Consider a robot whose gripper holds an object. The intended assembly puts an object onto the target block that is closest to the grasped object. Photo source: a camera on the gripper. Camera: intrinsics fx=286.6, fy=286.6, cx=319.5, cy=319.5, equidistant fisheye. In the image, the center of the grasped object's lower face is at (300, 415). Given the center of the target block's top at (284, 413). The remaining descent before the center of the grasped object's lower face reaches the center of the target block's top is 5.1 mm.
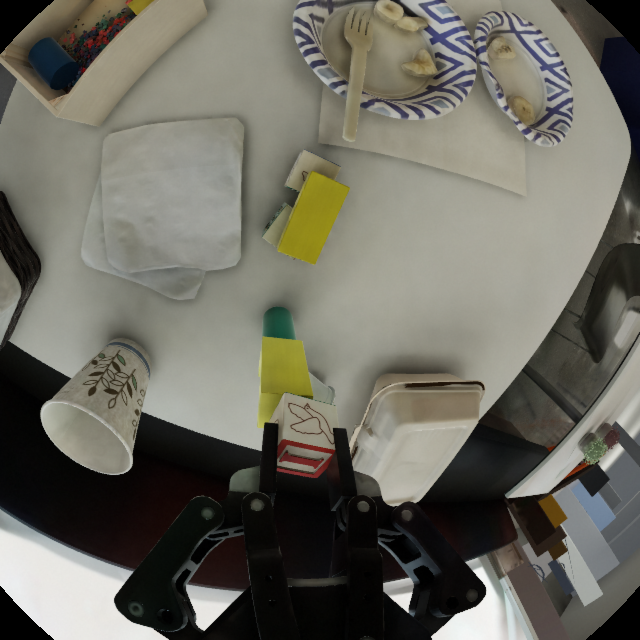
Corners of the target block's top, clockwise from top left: (260, 392), (314, 395), (305, 430), (256, 428)
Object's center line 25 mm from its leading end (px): (301, 453)
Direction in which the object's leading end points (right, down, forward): [-0.05, -0.52, 0.85]
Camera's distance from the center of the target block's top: 16.7 cm
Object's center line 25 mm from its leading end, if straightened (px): (306, 450)
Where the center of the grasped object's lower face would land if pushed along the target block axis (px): (299, 409)
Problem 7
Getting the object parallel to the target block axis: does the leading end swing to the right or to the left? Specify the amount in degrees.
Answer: Left, 6°
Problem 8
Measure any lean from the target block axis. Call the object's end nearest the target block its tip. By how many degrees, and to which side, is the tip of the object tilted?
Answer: 6° to the right
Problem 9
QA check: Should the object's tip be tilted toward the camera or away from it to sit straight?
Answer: The tip should be tilted 4° away from the camera.
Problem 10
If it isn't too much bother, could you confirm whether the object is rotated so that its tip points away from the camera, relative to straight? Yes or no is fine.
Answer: No
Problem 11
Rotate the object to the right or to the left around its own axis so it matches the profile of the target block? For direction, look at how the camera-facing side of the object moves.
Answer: Left
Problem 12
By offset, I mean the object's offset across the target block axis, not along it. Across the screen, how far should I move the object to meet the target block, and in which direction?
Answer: 9.2 mm to the left
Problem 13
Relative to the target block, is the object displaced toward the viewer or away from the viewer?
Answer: Toward the viewer
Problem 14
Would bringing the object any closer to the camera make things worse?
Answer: Yes
